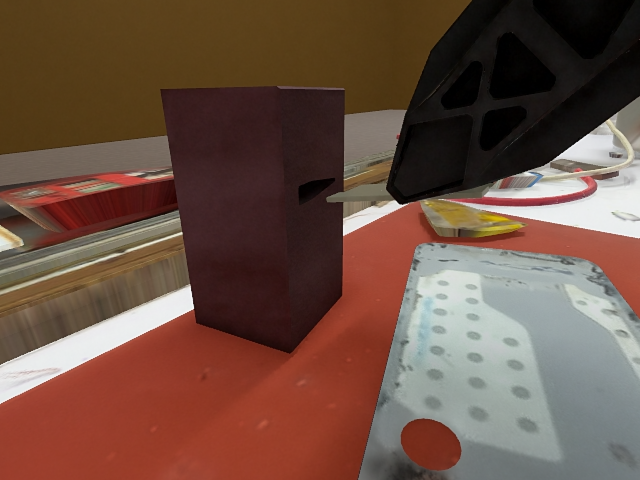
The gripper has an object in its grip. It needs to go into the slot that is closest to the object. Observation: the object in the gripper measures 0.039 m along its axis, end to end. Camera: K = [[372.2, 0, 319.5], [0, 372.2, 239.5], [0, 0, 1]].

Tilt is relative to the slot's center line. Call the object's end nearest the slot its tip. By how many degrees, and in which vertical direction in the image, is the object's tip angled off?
7° down
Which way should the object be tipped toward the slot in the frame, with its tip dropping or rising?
rising
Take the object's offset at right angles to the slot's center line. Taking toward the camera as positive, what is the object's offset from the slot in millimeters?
-1.6 mm
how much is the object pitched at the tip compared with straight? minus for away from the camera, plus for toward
-10°
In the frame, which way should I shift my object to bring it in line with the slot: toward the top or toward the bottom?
top
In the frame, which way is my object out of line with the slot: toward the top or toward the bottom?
bottom
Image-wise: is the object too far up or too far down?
Too far down
